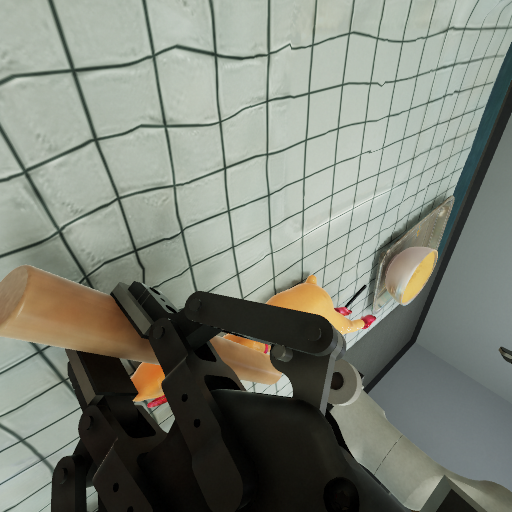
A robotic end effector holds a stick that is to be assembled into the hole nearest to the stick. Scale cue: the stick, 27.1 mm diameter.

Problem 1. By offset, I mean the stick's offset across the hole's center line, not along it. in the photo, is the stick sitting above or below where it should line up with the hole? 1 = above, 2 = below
2
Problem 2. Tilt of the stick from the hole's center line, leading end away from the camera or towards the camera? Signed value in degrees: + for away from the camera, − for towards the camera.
+3
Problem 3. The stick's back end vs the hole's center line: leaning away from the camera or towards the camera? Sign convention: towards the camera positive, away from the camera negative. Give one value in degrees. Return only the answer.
+3
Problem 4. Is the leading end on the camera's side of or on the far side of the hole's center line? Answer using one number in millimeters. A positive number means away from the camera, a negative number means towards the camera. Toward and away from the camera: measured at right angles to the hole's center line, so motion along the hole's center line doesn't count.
-7
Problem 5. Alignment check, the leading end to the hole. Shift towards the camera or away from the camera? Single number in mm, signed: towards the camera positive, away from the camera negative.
-7
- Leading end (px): (270, 370)
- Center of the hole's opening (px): (334, 380)
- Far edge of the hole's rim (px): (326, 377)
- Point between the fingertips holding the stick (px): (113, 325)
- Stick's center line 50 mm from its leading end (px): (246, 363)
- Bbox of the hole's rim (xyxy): [325, 370, 343, 389]
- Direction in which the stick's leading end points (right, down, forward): [0.45, 0.42, 0.78]
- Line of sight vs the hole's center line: 16°
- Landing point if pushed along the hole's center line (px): (337, 388)
